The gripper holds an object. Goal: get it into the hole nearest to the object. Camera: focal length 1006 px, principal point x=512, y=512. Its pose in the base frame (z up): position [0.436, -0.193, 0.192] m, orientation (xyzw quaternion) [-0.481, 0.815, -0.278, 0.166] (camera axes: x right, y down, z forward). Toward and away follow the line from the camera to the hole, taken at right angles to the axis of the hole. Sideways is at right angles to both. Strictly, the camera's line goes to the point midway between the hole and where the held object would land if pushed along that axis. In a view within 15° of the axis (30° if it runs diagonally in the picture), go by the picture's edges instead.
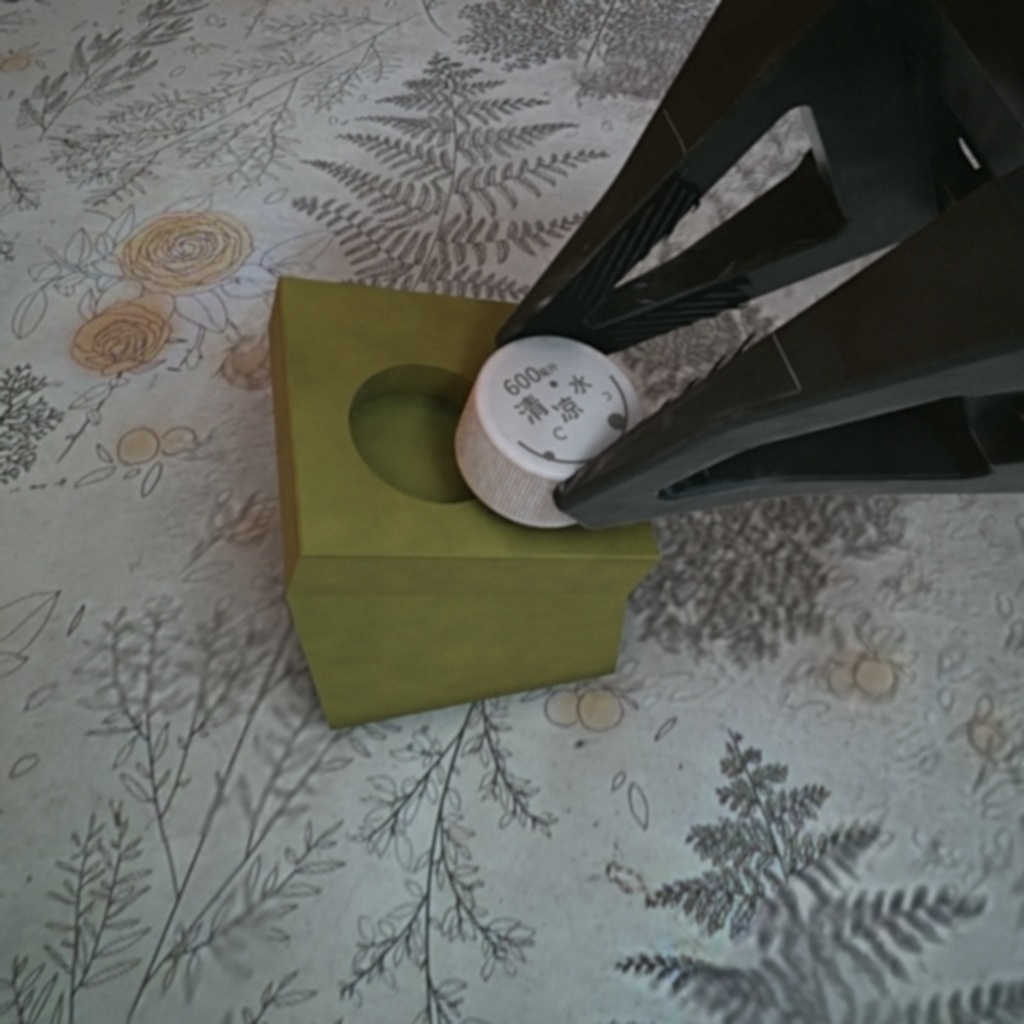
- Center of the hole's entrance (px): x=433, y=431
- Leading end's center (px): x=537, y=453
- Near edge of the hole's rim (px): x=397, y=490
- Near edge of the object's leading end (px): x=506, y=517
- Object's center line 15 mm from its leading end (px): x=560, y=404
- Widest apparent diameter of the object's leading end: 168 px
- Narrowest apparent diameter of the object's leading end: 137 px
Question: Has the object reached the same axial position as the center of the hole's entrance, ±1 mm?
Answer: No
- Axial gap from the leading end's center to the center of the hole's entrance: 6.0 mm
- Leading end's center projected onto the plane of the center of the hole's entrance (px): x=525, y=471
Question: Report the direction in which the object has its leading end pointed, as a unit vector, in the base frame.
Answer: [0.24, 0.13, -0.96]
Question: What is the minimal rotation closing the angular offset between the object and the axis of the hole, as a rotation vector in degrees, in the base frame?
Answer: [7, 1, 2]
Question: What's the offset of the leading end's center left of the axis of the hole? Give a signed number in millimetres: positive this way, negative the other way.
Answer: -17.9
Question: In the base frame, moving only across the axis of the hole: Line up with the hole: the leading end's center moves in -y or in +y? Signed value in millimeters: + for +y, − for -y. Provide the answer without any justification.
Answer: 12.3
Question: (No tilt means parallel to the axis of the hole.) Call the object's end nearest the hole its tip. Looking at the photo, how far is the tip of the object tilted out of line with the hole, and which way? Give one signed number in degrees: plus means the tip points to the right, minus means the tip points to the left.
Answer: 4°
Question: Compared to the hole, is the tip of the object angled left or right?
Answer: Right.
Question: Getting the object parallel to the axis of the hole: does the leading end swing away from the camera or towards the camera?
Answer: Towards
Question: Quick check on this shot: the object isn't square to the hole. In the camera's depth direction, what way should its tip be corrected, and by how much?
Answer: Toward the camera, 6°
